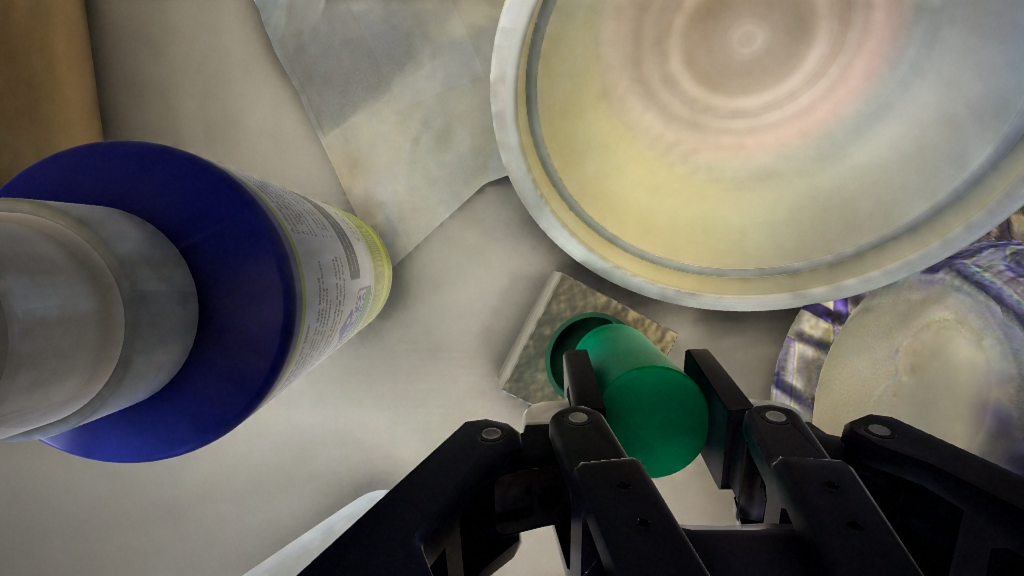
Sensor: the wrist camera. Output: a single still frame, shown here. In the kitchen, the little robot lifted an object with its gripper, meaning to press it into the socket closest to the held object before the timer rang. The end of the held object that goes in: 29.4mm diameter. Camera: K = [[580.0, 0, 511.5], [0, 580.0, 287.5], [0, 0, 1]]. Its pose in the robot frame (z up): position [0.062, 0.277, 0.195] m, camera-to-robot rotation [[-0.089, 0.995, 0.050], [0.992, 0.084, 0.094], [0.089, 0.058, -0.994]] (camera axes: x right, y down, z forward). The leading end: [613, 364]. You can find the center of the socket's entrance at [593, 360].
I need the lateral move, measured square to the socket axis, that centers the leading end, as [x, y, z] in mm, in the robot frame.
[-0.1, -6.1, 0.0]
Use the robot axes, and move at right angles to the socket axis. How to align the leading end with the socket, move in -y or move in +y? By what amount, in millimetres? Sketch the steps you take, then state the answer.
Move right ≈ -6.1 mm, along [-0.09, 1.00, 0.00]
Move down in the image ≈ -0.6 mm, along [1.00, 0.09, 0.00]
y: -6.1 × 1.0 + -0.6 × 0.09 = -6.2 mm
=> -y, 6.2 mm
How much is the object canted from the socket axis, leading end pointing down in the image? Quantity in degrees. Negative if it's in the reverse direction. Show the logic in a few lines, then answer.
Leading end at [613, 364]
50 mm back along its center line: [644, 411]
If it were straight, that would be at [663, 399]
The difference has a component of 11.3 px down in the image
At about 3.7 px/mm, that's 11.3 / 3.7 = 3.1 mm
Its back end leans asin(3.1 / 50) = 4° that way, so its leading end points up in the image
=> -4
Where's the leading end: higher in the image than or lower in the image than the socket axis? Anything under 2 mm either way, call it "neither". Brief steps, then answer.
Leading end at [613, 364], socket at [593, 360]
Gap along the axis ≈ 5.3 mm
Pushed straight in, it lands at [609, 361]
Its miss has a component of 1.6 px down in the image
Scale that way ≈ 2.75 px/mm
Offset = 1.6 / 2.75 = 0.6 mm
=> neither
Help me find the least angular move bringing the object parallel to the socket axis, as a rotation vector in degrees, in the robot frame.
[-5, -4, 0]
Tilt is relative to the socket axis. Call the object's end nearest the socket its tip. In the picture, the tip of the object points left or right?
right
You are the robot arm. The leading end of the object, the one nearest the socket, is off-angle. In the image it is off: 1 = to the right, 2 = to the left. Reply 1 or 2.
1
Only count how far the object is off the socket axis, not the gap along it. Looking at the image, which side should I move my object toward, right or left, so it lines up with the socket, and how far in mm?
Left, 6.1 mm
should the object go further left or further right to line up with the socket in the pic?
further left
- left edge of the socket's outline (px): [549, 361]
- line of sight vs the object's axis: 17°
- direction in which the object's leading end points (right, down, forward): [0.01, -0.12, 0.99]
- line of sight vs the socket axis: 17°
